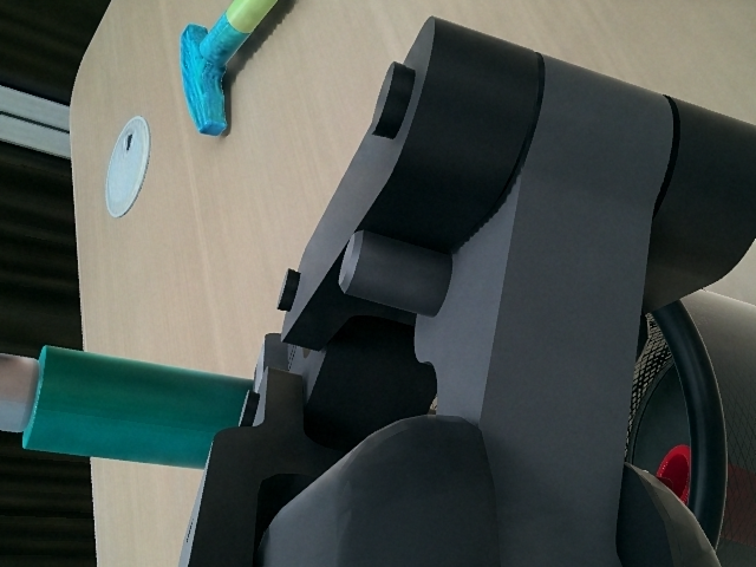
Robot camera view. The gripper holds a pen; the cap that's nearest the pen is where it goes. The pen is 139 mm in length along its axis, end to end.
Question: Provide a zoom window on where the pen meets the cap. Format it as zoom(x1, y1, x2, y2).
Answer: zoom(600, 417, 750, 567)
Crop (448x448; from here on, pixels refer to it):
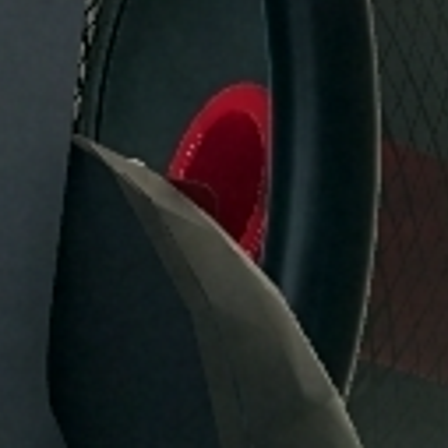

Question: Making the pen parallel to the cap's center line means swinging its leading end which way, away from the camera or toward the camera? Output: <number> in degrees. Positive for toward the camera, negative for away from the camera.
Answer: 18

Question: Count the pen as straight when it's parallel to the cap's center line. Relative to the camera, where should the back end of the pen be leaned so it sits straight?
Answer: Away from the camera

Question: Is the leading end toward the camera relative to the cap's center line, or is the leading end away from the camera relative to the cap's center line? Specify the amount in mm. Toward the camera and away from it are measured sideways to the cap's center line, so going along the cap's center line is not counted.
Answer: 7.3 mm toward

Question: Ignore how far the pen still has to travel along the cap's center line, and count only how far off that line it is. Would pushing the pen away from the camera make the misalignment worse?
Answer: No

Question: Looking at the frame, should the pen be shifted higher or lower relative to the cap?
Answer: Higher

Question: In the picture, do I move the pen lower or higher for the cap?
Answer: Move it higher in the picture.

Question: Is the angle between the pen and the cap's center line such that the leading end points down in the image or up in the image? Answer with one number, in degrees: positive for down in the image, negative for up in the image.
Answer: -9

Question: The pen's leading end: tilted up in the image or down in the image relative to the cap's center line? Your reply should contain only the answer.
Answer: up
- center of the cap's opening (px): [214, 191]
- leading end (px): [210, 208]
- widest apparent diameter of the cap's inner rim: 168 px
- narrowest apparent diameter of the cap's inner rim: 78 px
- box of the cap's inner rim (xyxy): [170, 110, 260, 273]
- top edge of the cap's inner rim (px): [240, 110]
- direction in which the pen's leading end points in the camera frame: [0.89, 0.20, 0.40]
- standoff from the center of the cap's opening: 3.5 mm
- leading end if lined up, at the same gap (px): [171, 175]
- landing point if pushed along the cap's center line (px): [254, 224]
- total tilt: 20°
